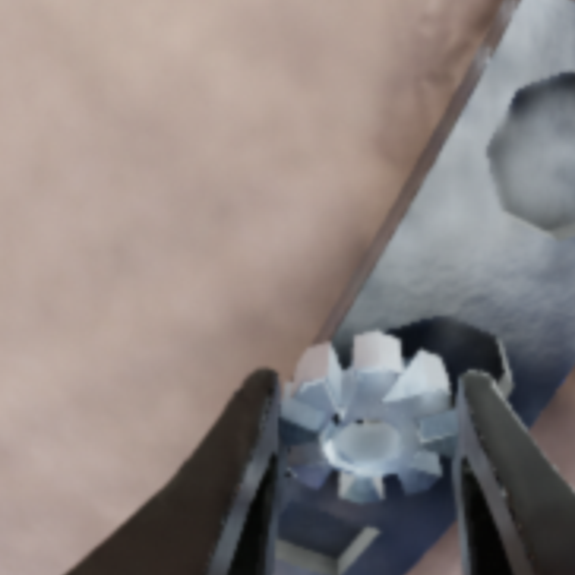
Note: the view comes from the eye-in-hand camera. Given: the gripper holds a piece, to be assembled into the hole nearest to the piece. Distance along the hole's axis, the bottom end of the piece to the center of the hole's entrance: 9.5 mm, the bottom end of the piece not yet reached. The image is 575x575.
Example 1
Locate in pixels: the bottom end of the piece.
(368, 403)
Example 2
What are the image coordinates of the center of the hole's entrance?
(432, 387)
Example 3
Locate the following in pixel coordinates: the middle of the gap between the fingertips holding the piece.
(369, 395)
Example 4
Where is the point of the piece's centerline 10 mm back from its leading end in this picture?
(369, 435)
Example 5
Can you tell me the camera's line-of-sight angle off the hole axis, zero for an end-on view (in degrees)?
33
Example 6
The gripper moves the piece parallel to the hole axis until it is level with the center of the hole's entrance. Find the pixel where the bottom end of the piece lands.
(367, 378)
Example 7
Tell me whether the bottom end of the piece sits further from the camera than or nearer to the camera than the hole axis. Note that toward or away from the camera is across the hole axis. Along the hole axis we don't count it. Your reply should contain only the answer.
Nearer
